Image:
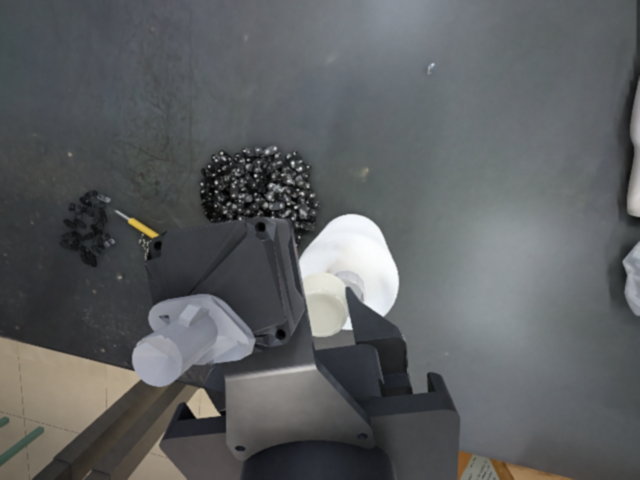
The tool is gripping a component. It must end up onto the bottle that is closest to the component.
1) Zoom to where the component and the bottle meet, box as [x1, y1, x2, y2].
[260, 200, 420, 360]
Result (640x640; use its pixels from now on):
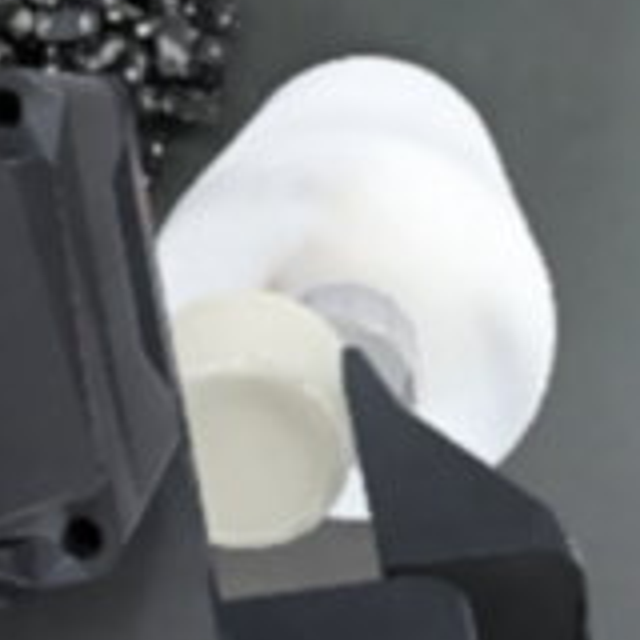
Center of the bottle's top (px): (340, 392)
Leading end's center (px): (247, 384)
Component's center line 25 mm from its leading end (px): (240, 458)
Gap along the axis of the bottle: 10 mm
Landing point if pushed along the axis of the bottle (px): (253, 364)
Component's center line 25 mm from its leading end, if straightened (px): (227, 444)

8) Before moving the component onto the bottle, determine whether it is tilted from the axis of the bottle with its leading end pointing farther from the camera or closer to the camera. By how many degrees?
Closer, 5°

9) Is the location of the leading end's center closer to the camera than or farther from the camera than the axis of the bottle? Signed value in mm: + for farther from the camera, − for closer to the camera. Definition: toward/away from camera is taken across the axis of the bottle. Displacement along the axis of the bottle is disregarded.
-2

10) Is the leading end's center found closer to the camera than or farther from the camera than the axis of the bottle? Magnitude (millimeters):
Closer, 2 mm

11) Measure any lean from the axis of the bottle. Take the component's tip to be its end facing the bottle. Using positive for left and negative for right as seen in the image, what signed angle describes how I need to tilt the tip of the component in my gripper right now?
-6°

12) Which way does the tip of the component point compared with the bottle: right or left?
Left

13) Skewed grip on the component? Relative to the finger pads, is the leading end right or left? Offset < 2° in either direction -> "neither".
neither
